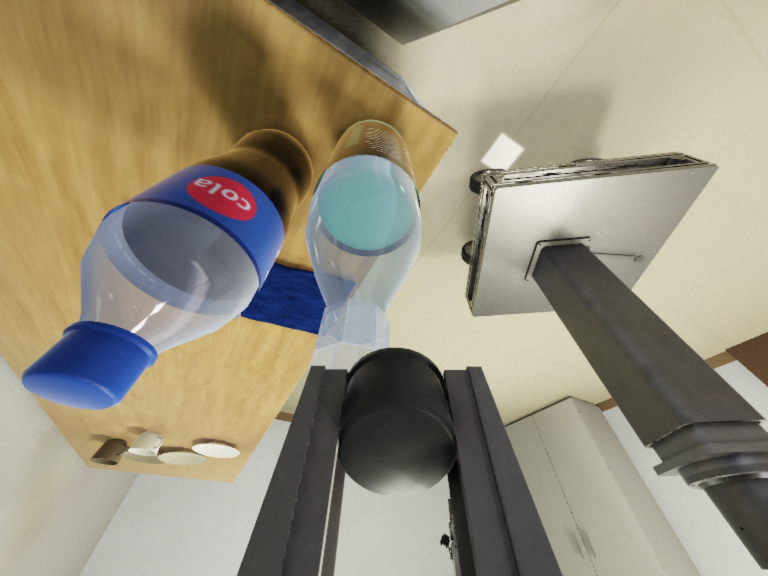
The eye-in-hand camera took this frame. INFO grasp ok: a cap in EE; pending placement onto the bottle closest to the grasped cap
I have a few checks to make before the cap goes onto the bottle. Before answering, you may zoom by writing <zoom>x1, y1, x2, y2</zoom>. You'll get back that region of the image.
<zoom>240, 290, 520, 570</zoom>
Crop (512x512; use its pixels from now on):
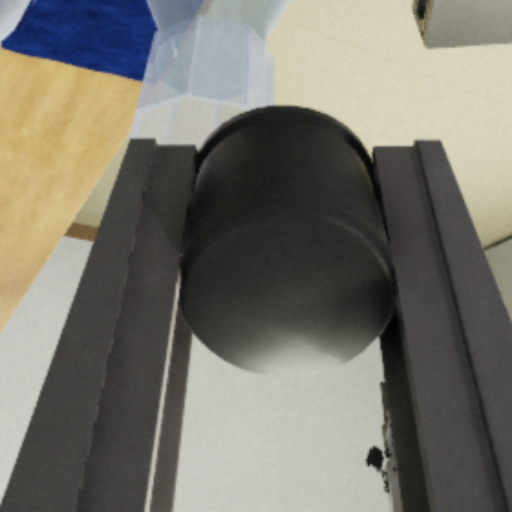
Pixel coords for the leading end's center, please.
[282, 187]
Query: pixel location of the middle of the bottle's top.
[200, 138]
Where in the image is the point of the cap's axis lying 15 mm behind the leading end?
[284, 246]
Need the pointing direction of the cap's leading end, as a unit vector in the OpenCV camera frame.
[0.01, -0.30, 0.95]
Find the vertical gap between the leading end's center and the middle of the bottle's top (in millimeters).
9.5
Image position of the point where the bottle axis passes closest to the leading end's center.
[195, 181]
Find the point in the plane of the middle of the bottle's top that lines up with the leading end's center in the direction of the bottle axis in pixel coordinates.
[281, 145]
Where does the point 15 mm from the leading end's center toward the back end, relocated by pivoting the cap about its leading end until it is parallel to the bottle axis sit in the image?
[284, 267]
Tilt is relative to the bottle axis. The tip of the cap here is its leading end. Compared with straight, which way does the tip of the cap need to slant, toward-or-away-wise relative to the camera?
Toward the camera
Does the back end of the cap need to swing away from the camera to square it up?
Yes
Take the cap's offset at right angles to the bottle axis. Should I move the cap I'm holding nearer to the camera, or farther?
I should move it nearer.
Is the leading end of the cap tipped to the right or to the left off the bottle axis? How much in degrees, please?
2° right
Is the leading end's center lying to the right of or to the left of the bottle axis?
Right
